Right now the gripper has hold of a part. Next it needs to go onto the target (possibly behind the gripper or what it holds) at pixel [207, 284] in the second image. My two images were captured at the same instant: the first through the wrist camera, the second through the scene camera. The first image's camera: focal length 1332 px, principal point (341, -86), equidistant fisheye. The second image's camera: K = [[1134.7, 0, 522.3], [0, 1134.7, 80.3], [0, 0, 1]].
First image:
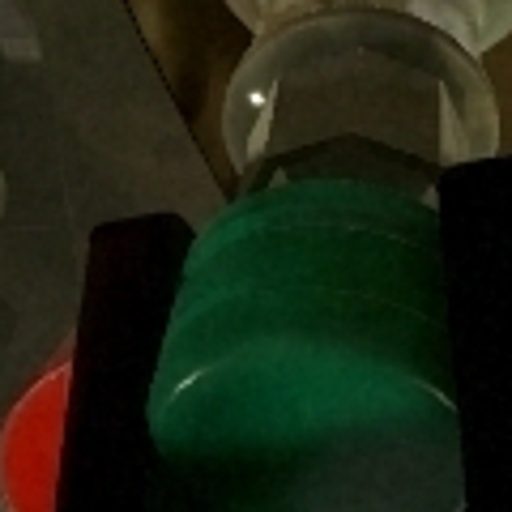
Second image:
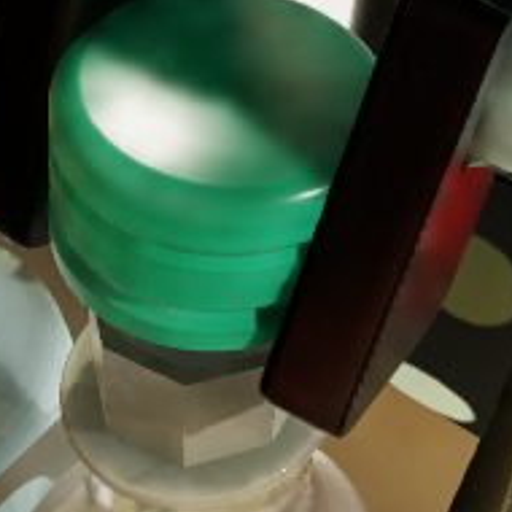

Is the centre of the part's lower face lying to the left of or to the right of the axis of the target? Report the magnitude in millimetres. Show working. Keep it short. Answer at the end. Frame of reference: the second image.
Leading end at (214, 224), target at (207, 284)
Gap along the axis ≈ 8.5 mm
Pushed straight on, it lands at (211, 286)
Its miss has a component of 4.7 px to the right
Scale that way ≈ 11.69 px/mm
Offset = 4.7 / 11.69 = 0.4 mm
Answer: 0.4 mm right
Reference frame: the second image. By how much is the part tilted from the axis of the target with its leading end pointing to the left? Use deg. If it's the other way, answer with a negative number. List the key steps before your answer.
Leading end at (214, 224)
10 mm back along its center line: (224, 142)
If it were straight, that would be at (217, 142)
The difference has a component of 7.3 px to the right
At about 13.24 px/mm, that's 7.3 / 13.24 = 0.6 mm
Its rear end leans asin(0.6 / 10) = 3° that way, so its leading end points to the left
Answer: 3
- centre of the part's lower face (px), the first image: (340, 298)
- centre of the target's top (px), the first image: (351, 230)
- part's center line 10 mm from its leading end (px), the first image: (327, 391)
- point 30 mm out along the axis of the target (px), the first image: (326, 504)
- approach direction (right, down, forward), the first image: [0.06, -0.43, 0.90]
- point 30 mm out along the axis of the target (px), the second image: (216, 27)
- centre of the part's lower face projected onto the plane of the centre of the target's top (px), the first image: (346, 232)
